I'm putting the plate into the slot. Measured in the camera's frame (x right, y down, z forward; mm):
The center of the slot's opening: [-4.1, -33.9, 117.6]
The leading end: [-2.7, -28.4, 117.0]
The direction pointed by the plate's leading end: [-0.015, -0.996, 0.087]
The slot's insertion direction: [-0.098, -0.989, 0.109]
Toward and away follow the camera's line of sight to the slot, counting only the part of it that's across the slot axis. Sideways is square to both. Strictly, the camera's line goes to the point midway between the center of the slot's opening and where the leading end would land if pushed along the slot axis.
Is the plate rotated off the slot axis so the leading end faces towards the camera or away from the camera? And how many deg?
Towards, 1°

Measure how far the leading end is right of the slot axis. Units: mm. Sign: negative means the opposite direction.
1

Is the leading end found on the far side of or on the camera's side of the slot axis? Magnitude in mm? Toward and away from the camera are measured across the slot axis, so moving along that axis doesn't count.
0 mm

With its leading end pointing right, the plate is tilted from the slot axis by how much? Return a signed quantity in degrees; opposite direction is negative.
5
